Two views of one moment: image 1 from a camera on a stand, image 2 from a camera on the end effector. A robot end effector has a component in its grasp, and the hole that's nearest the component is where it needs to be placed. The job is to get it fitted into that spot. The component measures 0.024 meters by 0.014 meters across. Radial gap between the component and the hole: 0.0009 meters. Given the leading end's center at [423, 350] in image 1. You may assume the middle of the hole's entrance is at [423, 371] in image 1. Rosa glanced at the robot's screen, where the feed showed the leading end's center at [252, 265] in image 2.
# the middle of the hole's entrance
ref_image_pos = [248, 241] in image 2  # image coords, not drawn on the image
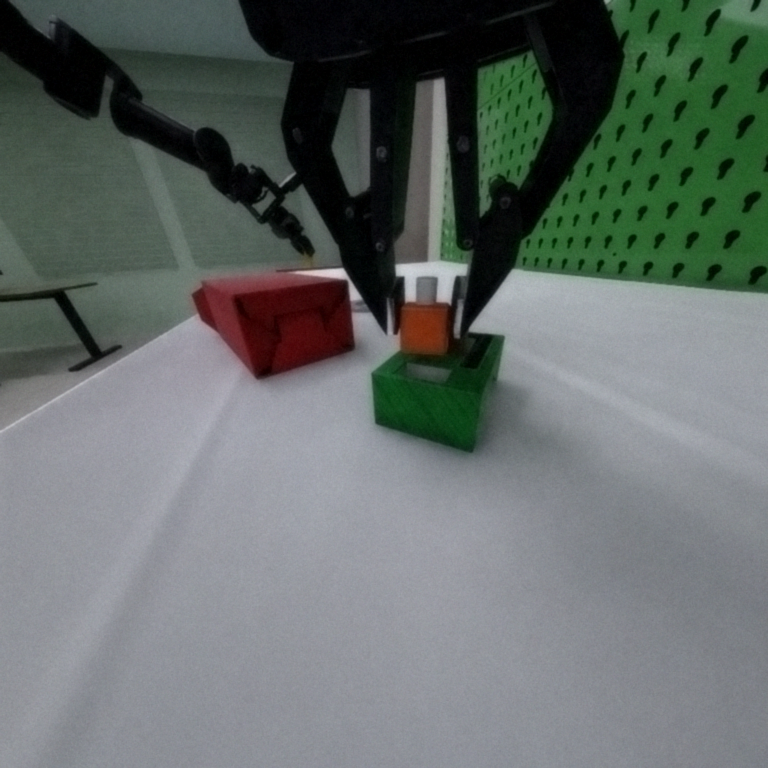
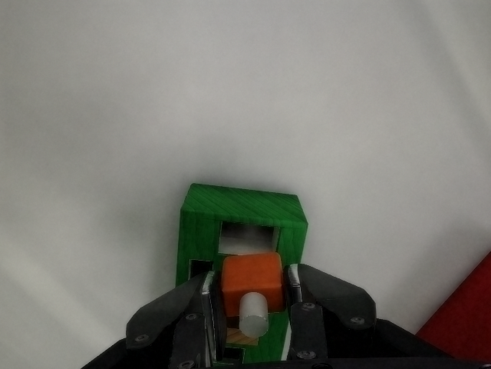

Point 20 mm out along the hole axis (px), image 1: [424, 334]
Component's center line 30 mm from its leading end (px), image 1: [426, 290]
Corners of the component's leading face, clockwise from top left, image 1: [404, 344], [446, 347], [445, 356], [400, 353]
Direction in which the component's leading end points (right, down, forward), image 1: [0.03, 0.88, 0.47]
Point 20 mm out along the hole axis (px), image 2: [249, 265]
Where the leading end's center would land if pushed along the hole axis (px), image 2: [252, 255]
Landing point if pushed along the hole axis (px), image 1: [423, 365]
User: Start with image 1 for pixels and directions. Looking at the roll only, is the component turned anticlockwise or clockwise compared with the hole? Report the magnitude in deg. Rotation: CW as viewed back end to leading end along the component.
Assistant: Anticlockwise, 14°
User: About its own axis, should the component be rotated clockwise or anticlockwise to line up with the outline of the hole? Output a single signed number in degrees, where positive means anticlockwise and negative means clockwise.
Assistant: -14
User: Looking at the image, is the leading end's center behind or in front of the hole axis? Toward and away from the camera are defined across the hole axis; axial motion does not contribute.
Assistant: Behind
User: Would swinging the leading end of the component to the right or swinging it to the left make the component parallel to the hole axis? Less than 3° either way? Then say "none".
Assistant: none
